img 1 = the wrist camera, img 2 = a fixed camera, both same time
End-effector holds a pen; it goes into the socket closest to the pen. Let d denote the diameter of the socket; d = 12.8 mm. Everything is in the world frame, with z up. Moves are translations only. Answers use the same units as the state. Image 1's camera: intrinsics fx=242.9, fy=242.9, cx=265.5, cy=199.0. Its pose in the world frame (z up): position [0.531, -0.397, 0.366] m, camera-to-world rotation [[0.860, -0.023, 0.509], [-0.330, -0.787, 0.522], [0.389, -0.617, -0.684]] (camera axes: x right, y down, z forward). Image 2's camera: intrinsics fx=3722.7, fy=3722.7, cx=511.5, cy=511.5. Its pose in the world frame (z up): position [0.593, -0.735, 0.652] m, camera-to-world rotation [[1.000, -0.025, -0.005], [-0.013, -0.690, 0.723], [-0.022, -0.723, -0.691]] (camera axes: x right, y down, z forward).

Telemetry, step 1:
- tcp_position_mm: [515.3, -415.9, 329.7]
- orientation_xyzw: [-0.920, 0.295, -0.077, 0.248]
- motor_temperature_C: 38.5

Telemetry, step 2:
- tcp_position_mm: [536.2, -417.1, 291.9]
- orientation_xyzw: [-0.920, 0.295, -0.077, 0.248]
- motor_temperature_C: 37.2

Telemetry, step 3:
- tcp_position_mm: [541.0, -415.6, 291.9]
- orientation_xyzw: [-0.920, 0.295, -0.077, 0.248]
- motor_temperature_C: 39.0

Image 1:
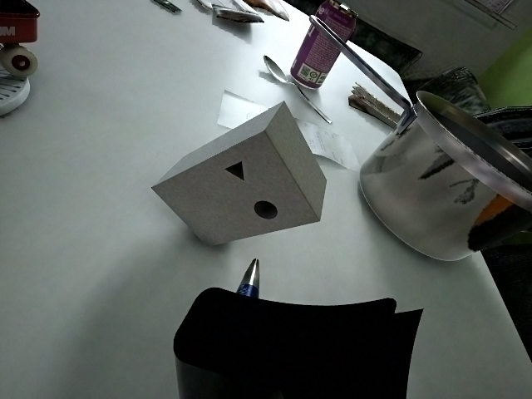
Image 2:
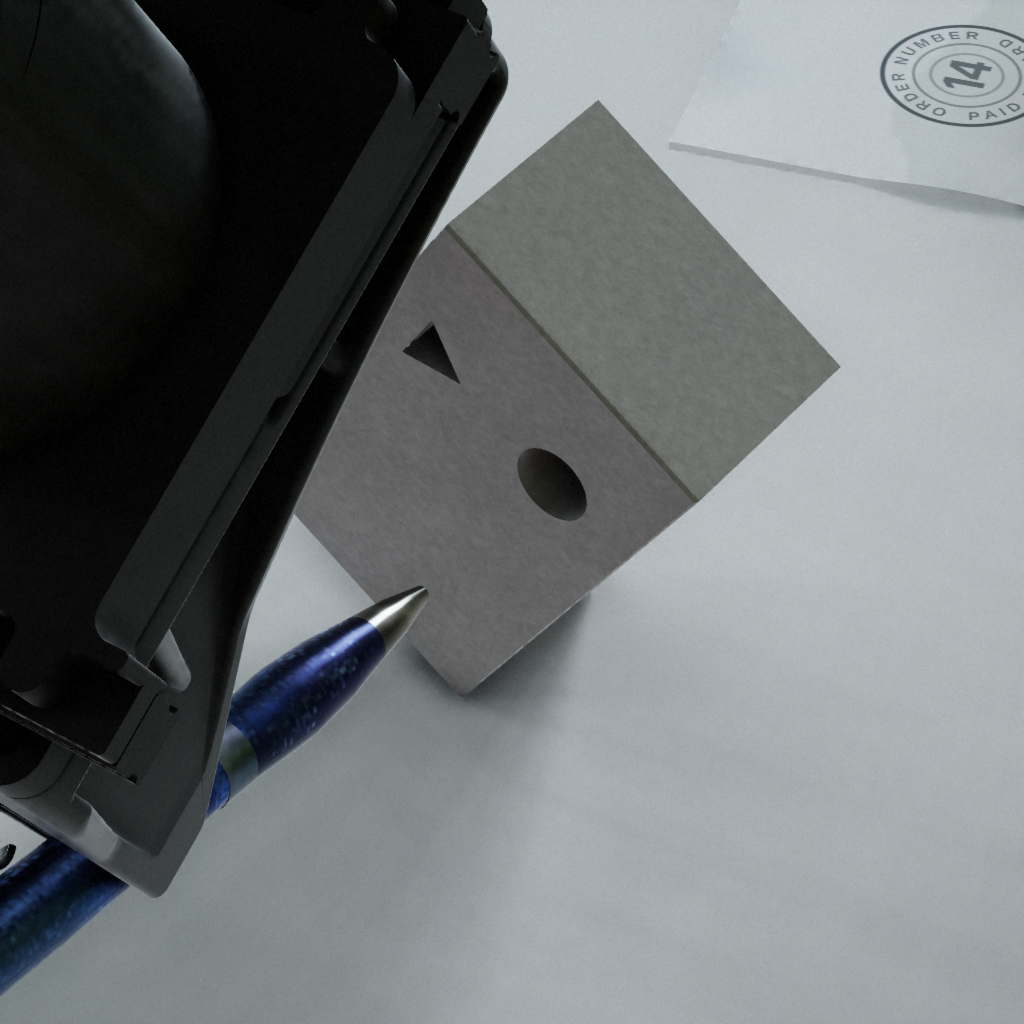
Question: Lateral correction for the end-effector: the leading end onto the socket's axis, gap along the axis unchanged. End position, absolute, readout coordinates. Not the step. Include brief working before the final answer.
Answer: Now at [541.0, -415.6, 291.9]
Move by [-2.7, 2.1, -7.0]
x: 541.0 - 2.7 = 538.3
y: -415.6 + 2.1 = -413.5
z: 291.9 - 7.0 = 284.9
Answer: [538.3, -413.5, 284.9]

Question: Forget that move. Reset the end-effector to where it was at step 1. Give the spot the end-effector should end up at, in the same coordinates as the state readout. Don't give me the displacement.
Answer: [515.3, -415.9, 329.7]

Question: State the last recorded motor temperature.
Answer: 39.0 C

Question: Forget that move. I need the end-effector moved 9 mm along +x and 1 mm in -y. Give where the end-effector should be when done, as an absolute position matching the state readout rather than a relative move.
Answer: [550.0, -416.6, 291.9]
